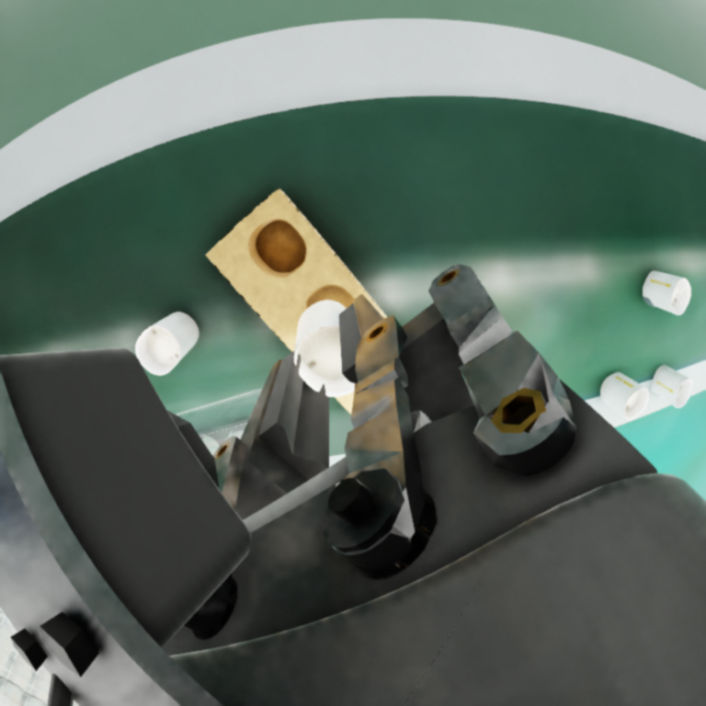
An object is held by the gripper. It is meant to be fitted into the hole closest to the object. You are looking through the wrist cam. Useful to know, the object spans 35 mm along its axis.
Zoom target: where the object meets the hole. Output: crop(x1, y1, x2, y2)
crop(270, 260, 410, 400)
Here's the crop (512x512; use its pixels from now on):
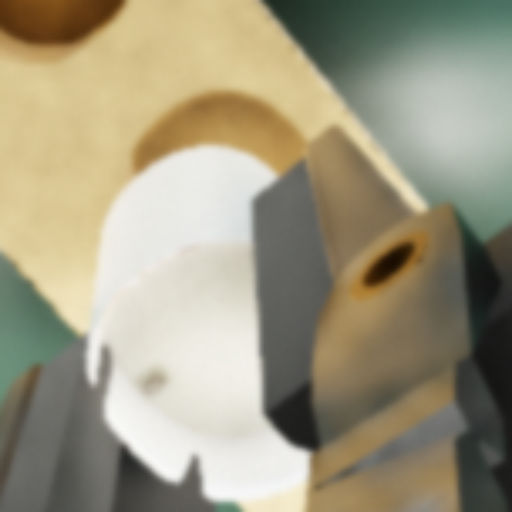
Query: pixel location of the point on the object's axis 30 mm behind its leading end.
[232, 357]
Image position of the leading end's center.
[217, 257]
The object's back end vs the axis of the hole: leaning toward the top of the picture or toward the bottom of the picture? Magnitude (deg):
Down, 4.6°
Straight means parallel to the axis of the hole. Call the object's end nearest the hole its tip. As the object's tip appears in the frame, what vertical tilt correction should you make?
Tip tilted down
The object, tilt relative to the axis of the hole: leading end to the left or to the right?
Left
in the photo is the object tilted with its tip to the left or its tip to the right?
left
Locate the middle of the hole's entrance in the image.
[230, 196]
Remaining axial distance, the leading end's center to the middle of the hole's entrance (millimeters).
Can't tell exactly when looking along the axis: roughly 23 to 43 mm. A look from the side would help.
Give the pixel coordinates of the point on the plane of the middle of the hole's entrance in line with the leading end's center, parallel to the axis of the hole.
[215, 199]
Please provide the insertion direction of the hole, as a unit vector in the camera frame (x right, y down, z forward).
[-0.07, -0.34, 0.94]
